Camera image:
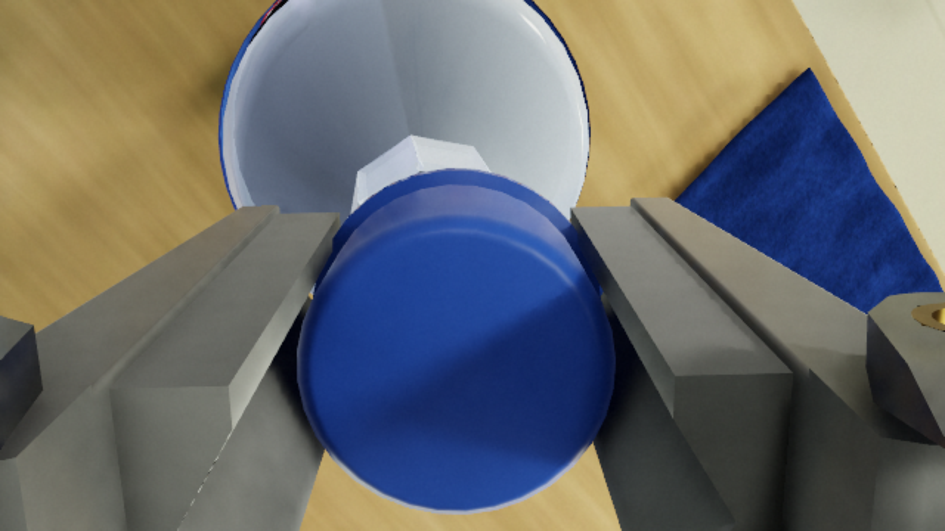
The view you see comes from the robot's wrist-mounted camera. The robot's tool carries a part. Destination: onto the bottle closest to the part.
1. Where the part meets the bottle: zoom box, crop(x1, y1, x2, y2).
crop(280, 40, 730, 490)
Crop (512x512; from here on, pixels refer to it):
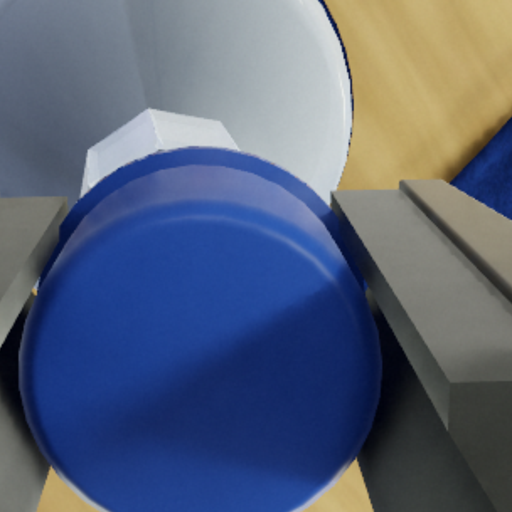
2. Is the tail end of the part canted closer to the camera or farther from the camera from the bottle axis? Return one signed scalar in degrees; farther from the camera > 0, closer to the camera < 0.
-7
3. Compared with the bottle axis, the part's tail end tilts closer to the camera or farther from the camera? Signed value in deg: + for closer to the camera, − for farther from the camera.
7
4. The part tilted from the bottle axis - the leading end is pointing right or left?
Right
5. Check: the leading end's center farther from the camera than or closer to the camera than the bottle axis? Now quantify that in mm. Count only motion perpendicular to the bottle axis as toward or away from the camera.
2.3 mm closer
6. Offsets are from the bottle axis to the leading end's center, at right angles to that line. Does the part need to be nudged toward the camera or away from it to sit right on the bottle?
Away from it
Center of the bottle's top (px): (178, 238)
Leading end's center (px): (201, 306)
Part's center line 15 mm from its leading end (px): (201, 353)
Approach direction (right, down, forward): [-0.12, -0.33, 0.94]
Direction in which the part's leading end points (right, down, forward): [-0.01, -0.24, 0.97]
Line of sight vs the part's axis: 16°
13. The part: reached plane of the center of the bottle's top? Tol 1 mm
No
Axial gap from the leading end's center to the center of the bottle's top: 29.9 mm
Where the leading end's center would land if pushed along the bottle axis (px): (177, 222)
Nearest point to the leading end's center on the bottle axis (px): (202, 326)
